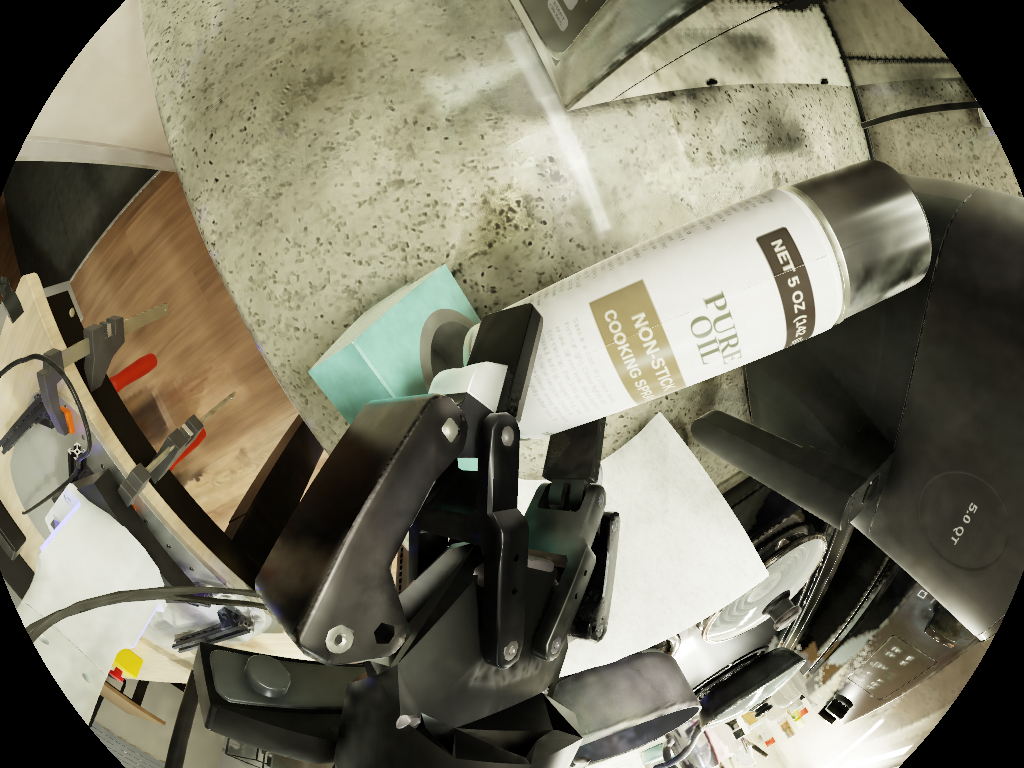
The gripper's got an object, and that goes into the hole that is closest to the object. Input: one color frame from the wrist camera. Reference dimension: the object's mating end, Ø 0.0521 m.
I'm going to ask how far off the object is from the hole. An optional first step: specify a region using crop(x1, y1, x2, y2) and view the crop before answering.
crop(444, 0, 1024, 580)
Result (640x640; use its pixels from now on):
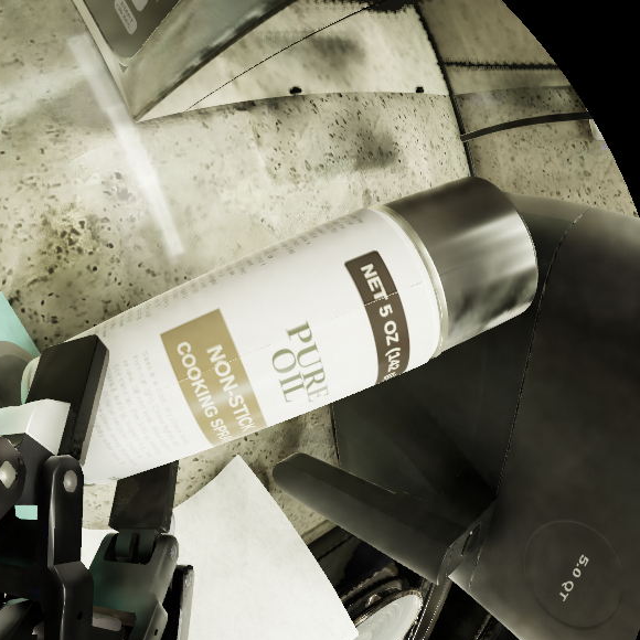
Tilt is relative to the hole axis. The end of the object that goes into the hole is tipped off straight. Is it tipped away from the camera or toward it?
away
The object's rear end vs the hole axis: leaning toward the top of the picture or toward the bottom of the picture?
up
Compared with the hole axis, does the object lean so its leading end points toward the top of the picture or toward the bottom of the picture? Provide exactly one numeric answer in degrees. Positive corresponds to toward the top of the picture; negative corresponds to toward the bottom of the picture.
-2
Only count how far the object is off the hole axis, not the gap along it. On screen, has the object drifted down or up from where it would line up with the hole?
Down
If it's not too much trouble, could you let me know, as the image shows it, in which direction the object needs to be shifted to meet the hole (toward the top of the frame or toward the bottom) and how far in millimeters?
Toward the top of the frame, 5.7 mm
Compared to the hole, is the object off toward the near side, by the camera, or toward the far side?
Toward the near side, 3.0 mm.
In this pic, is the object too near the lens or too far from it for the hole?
Too near
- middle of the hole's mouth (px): (31, 418)
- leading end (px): (64, 422)
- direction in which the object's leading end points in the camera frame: [-0.83, 0.34, 0.44]
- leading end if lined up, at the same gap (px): (62, 406)
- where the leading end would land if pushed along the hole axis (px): (33, 434)
